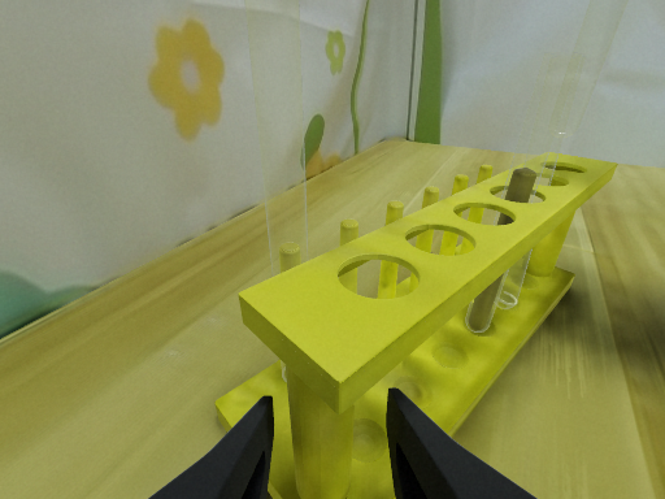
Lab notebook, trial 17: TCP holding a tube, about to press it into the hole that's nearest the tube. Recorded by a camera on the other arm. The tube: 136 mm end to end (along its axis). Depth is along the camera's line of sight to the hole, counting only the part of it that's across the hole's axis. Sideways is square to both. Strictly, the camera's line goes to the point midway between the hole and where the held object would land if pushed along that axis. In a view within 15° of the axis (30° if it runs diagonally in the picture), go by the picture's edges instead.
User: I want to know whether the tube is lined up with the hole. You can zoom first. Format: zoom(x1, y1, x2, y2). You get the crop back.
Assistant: zoom(440, 10, 610, 180)
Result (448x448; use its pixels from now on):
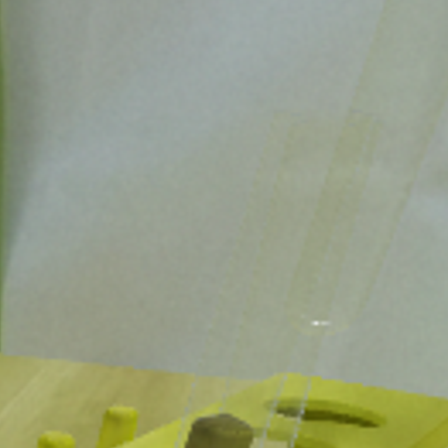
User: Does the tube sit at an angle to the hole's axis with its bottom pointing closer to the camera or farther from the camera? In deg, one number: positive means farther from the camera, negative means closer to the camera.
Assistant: 6
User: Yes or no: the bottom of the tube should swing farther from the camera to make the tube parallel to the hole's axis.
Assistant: no
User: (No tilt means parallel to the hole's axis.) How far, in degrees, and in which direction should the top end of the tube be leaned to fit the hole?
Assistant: 2° to the left
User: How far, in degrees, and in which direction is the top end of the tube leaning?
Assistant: 2° to the right
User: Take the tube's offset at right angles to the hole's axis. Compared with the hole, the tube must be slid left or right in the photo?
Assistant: Right
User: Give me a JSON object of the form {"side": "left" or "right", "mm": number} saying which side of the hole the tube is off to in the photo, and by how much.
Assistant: {"side": "left", "mm": 6.3}
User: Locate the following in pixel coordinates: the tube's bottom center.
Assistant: (313, 335)
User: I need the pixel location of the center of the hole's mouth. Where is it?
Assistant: (323, 411)
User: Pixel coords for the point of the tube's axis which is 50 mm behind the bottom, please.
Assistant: (416, 49)
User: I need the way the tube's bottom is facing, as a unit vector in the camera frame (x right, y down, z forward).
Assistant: [0.03, 0.81, 0.58]
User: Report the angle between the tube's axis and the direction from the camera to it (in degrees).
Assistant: 74°
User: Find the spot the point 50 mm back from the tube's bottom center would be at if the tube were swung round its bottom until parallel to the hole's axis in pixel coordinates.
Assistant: (404, 49)
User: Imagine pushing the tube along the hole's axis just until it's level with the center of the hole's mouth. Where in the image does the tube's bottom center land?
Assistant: (289, 407)
